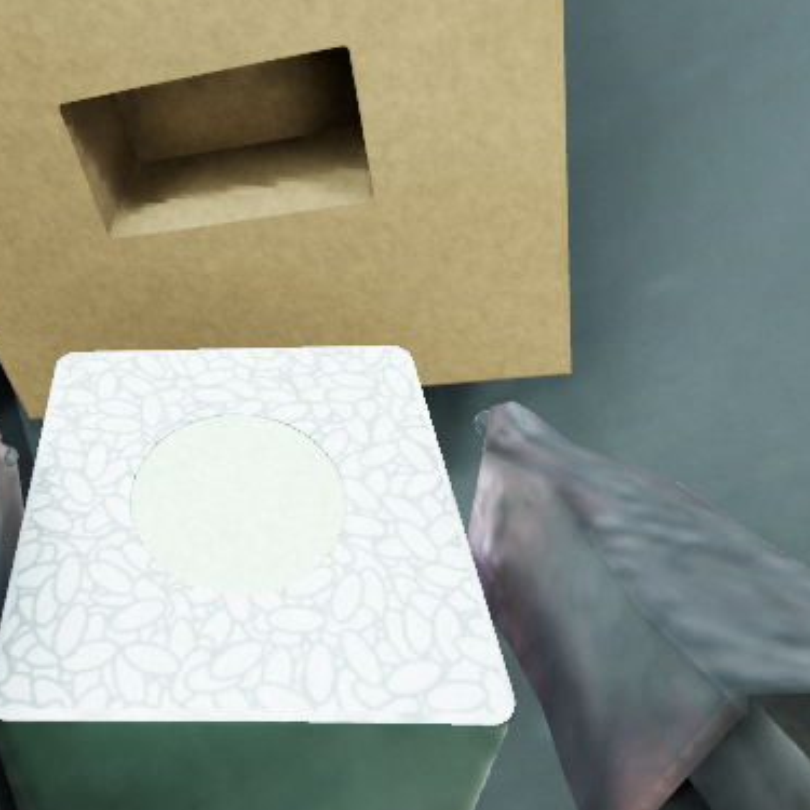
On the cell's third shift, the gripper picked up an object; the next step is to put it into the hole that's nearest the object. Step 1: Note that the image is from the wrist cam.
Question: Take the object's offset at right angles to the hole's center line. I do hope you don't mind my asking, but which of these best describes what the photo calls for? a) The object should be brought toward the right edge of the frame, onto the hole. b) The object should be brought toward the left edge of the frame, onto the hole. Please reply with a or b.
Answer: b
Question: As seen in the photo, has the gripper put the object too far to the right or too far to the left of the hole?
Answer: It has put it too far to the right.
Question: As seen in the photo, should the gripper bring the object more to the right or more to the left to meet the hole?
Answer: It should bring it more to the left.
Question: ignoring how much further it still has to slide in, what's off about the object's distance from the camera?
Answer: it's too far
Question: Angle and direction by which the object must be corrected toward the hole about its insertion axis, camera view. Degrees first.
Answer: 13° counterclockwise
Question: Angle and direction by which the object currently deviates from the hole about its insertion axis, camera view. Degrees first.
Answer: 13° clockwise
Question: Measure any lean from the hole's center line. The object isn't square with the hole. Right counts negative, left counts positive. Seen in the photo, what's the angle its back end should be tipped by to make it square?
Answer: 7°
